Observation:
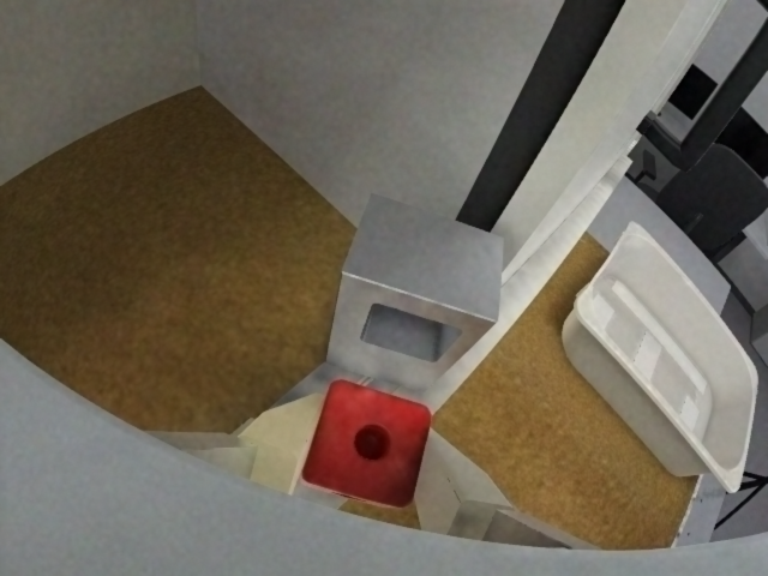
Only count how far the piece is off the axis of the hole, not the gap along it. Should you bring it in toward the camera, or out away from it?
Out away from it
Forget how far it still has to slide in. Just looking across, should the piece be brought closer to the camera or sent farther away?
farther away
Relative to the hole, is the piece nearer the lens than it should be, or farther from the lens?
Nearer
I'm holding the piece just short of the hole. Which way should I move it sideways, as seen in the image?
Right.
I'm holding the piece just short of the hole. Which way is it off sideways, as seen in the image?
Left.
